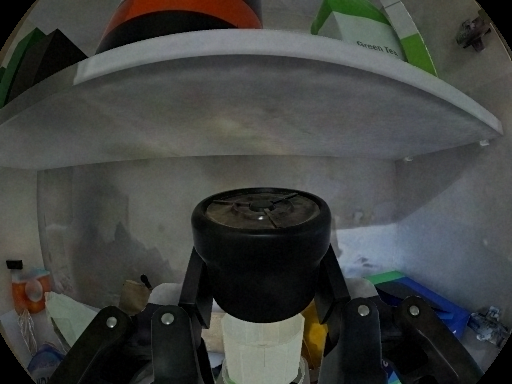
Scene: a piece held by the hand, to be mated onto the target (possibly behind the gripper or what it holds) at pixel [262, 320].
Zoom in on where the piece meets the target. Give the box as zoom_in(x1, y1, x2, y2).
zoom_in(140, 174, 350, 384)
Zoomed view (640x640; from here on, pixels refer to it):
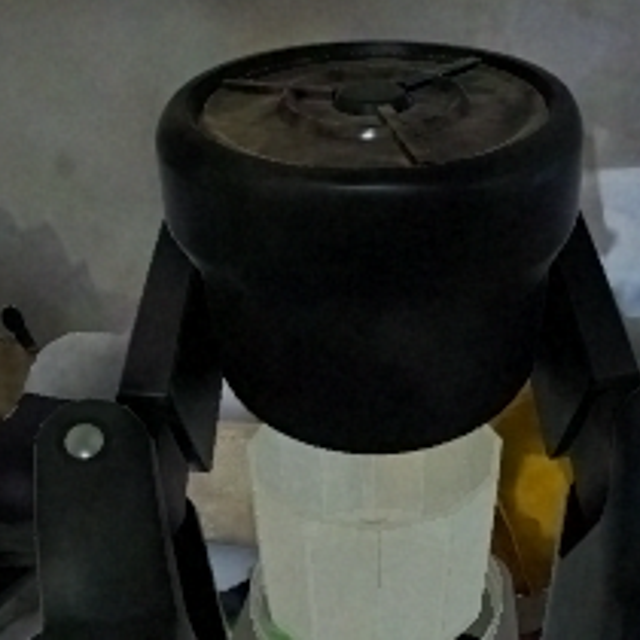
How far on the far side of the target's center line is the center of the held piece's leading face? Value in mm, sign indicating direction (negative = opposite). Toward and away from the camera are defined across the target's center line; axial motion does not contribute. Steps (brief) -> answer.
Bottom at [377, 334], target at [374, 447]
Gap along the axis ≈ 21.7 mm
Pushed straight on, it lands at [378, 450]
Its miss has a component of 2.8 px towards the camera
Scale that way ≈ 3.43 px/mm
Offset = 2.8 / 3.43 = 0.8 mm
So: -0.8
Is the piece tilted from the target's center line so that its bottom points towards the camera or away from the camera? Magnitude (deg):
16° away
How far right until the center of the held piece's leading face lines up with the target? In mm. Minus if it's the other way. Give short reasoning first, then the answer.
Bottom at [377, 334], target at [374, 447]
Gap along the axis ≈ 21.7 mm
Pushed straight on, it lands at [378, 450]
Its miss has a component of 3.3 px right
Scale that way ≈ 6.26 px/mm
Offset = 3.3 / 6.26 = 0.5 mm
So: -0.5
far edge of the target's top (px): [374, 386]
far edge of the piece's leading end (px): [376, 250]
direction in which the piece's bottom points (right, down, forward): [0.03, 0.96, 0.26]
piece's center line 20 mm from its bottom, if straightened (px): [376, 206]
